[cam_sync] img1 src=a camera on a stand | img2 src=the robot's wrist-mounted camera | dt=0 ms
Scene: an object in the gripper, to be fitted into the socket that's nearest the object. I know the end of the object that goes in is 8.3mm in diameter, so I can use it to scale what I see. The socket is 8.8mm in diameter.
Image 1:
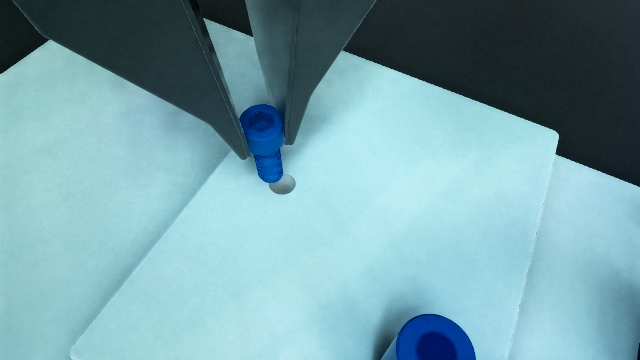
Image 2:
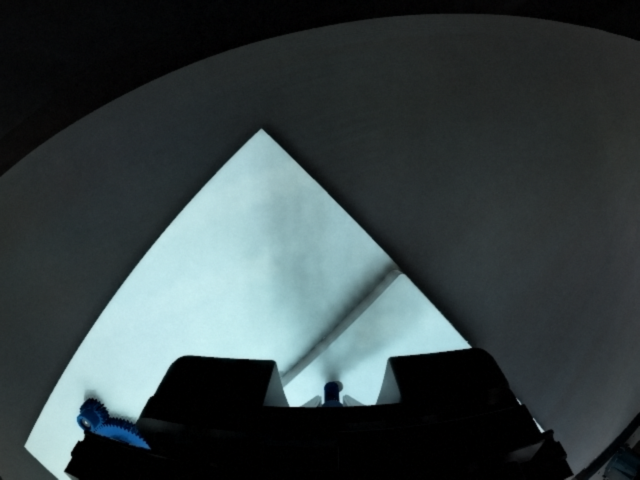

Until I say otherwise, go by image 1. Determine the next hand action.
Tilt the object's back end 5.6° right and 6.0° away from the camera, pivoting on its leading end. Shift the object 3.8 mm right and 1.6 mm toward the camera. Then guide it straight in.
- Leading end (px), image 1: (270, 172)
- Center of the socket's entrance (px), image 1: (282, 183)
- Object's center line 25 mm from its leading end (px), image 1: (261, 128)
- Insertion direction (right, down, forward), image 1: [-0.08, 0.59, 0.81]
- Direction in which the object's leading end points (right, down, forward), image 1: [0.01, 0.50, 0.87]
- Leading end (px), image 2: (331, 386)
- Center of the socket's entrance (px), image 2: (335, 387)
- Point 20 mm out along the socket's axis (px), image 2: (341, 405)
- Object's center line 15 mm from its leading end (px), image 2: (331, 402)
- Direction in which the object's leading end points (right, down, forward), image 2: [0.01, -0.16, 0.99]
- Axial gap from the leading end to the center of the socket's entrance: 3.5 mm
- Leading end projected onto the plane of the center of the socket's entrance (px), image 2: (330, 383)
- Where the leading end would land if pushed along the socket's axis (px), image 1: (270, 179)

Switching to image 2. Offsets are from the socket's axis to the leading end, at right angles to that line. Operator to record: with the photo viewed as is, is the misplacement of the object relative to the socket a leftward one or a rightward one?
Leftward
